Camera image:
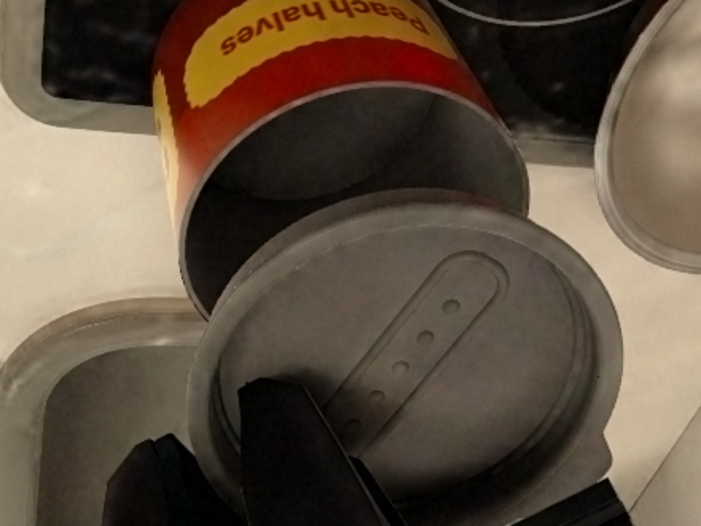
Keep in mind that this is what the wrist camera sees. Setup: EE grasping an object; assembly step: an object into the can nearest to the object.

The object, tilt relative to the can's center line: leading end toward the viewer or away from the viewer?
Away
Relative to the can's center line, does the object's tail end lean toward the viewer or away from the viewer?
Toward
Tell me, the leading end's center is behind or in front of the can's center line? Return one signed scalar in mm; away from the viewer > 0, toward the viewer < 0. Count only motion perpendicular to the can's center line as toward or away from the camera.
-3
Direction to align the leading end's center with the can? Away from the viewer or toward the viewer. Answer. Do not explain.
Away
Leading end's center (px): [398, 362]
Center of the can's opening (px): [359, 238]
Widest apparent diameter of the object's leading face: 396 px
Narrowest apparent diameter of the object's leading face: 312 px
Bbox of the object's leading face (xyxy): [198, 184, 588, 506]
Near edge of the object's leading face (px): [338, 198]
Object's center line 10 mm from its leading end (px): [411, 401]
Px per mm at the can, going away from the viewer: 4.1
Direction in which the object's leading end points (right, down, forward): [-0.17, -0.55, 0.82]
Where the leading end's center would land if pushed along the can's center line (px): [348, 227]
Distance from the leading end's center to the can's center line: 3 mm
